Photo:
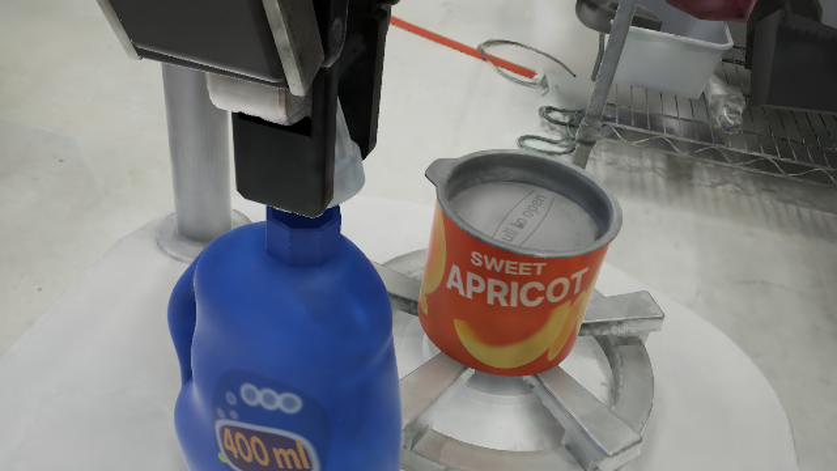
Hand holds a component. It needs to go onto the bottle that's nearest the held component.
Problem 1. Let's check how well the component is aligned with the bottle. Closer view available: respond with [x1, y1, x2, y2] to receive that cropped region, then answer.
[210, 90, 410, 290]
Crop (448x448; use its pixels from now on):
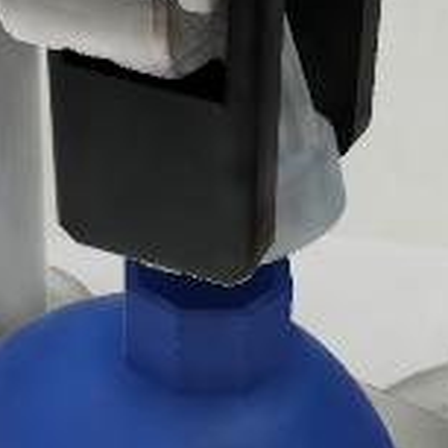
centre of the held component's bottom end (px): [237, 221]
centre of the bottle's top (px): [209, 266]
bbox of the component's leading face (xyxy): [126, 170, 347, 277]
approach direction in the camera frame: [-0.13, 0.79, 0.60]
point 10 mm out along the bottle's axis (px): [212, 191]
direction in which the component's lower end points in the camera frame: [0.15, 0.85, 0.50]
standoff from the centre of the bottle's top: 6.2 mm
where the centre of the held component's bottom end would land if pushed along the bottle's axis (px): [234, 267]
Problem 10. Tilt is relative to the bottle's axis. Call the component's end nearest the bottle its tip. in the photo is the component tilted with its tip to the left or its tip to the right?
right
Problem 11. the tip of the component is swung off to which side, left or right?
right
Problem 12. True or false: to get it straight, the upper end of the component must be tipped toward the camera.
True
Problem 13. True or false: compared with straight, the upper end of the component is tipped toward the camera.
False
